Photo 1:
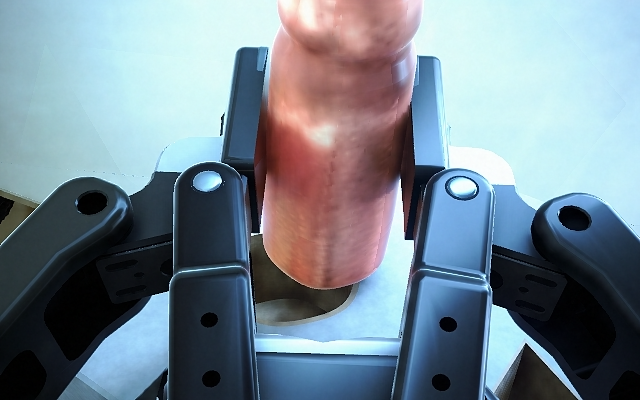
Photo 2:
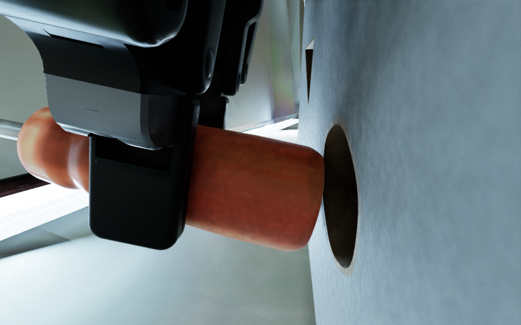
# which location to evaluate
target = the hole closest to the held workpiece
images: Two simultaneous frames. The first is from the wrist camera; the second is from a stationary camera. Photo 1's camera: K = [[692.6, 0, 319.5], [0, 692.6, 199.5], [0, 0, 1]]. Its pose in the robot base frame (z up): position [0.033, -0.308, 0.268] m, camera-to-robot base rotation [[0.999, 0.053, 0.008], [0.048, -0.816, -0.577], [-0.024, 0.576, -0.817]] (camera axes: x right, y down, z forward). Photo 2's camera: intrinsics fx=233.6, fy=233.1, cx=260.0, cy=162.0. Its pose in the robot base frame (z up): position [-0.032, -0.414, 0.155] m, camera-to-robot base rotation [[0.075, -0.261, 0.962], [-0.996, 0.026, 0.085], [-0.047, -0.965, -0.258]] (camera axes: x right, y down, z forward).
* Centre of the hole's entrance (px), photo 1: x=286, y=272
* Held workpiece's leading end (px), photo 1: x=325, y=244
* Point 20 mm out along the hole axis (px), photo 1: x=287, y=210
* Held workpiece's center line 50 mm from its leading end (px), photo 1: x=340, y=103
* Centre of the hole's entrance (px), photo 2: x=334, y=193
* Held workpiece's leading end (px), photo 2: x=311, y=200
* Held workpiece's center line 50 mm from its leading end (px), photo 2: x=158, y=165
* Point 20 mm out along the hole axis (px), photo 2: x=259, y=194
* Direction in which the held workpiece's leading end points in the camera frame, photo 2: [0.98, 0.22, -0.03]
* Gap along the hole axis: 4.7 mm
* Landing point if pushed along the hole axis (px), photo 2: x=326, y=200
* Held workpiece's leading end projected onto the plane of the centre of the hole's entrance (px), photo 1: x=324, y=258
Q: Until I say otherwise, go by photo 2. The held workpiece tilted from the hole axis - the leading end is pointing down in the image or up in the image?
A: Down
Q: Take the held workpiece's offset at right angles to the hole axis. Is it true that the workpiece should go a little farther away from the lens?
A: No
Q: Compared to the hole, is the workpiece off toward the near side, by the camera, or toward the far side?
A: Toward the far side, 11.7 mm.
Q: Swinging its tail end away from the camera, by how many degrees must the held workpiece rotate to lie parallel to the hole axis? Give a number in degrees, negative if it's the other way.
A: +5
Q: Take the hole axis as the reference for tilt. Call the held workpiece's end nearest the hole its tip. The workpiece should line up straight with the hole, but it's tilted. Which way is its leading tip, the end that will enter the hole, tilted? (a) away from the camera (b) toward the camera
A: a
